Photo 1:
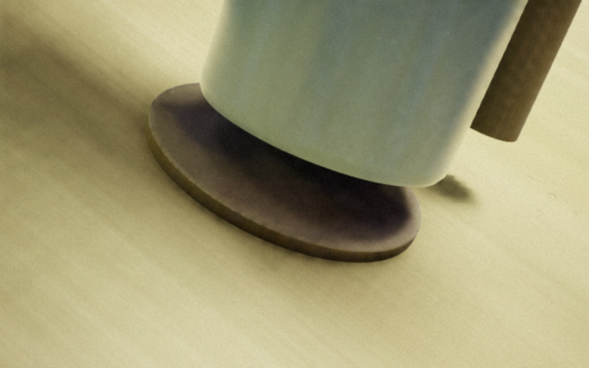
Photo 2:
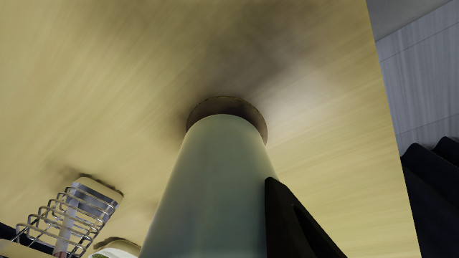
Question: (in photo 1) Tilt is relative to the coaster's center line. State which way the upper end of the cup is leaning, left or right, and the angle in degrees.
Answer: Left, 4 degrees

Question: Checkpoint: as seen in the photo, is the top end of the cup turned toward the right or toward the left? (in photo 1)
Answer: left

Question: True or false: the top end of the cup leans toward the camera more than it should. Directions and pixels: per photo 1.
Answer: False

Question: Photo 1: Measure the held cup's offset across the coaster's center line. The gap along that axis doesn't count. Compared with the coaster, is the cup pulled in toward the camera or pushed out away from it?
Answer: Pushed out

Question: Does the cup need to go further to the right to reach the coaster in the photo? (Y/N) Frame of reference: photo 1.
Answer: N

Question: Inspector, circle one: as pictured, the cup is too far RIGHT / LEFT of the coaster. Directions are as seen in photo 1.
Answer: Right

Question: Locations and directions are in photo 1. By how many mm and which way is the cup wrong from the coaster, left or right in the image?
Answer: 5.0 mm right
